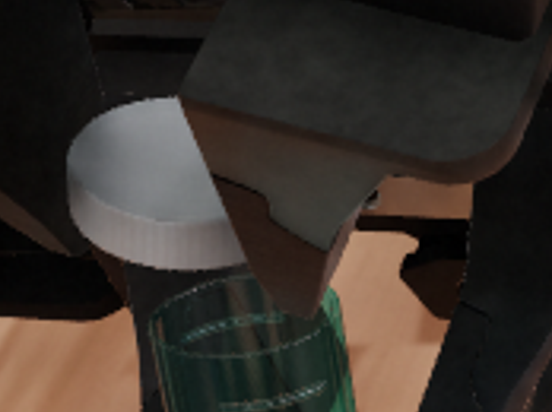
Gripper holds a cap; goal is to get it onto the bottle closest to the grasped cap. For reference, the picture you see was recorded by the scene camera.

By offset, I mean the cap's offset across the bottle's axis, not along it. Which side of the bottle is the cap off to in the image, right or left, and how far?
Left, 4.4 mm
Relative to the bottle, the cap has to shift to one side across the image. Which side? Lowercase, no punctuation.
right
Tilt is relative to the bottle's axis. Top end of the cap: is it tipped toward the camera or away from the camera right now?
toward
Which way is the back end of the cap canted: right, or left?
It's canted right.
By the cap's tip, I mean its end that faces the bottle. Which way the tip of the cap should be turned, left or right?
It should be turned to the right.
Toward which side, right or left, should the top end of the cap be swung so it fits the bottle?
left
